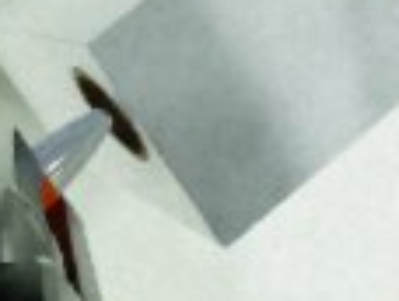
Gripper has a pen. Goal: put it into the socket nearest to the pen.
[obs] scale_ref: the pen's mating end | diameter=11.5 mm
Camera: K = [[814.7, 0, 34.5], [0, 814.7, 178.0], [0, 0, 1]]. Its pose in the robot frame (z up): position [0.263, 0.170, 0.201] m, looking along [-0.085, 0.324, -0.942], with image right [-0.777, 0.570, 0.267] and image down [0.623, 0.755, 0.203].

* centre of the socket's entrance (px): (109, 115)
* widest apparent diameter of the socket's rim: 99 px
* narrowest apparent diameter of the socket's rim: 20 px
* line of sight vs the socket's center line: 78°
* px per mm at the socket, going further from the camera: 1.2
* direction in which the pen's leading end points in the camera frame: [0.72, -0.65, 0.25]
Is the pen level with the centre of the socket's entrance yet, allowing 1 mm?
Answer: yes
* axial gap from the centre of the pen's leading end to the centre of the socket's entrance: 1 mm
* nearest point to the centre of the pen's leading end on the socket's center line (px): (105, 118)
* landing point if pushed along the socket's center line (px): (108, 113)
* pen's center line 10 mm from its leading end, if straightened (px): (59, 153)
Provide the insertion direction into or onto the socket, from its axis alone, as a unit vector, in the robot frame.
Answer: [-1.00, 0.00, 0.00]
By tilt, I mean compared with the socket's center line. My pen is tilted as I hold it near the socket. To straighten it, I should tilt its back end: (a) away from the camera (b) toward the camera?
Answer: a
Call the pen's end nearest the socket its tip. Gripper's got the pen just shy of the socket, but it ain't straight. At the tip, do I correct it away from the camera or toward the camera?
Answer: Toward
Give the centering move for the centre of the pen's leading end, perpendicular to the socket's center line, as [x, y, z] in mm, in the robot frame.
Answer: [0.0, 0.3, 0.0]
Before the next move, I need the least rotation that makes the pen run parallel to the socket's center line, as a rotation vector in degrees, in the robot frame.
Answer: [0, 10, 0]
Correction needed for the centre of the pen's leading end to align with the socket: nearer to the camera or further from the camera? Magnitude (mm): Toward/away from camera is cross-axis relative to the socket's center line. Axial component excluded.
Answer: Hard to tell from this view: somewhere between 3 mm nearer and 10 mm further. I'd look again from closer, or from another side.
